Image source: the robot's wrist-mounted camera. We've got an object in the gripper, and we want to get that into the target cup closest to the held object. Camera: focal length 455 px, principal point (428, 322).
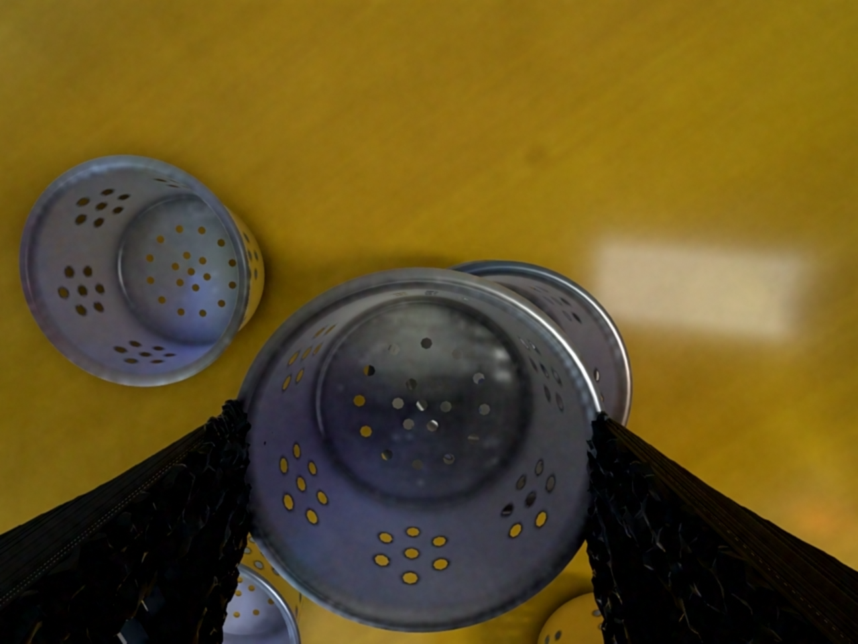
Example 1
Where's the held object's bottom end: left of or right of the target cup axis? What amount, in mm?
left, 21.2 mm
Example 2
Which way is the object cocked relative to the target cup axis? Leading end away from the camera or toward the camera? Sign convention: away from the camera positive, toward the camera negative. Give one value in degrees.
1
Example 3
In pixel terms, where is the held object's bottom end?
(421, 404)
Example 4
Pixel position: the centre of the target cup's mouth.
(498, 396)
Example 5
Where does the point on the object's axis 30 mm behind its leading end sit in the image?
(419, 448)
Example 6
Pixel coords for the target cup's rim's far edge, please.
(519, 508)
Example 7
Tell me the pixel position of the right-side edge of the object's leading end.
(529, 383)
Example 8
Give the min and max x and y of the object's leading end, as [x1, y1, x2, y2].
[313, 295, 530, 506]
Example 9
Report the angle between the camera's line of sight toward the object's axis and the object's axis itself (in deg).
17°
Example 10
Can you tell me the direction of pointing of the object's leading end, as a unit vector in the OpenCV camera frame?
[0.00, -0.12, 0.99]
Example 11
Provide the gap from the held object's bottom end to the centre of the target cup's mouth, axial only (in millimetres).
2.9 mm
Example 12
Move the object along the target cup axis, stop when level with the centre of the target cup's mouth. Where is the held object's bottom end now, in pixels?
(422, 401)
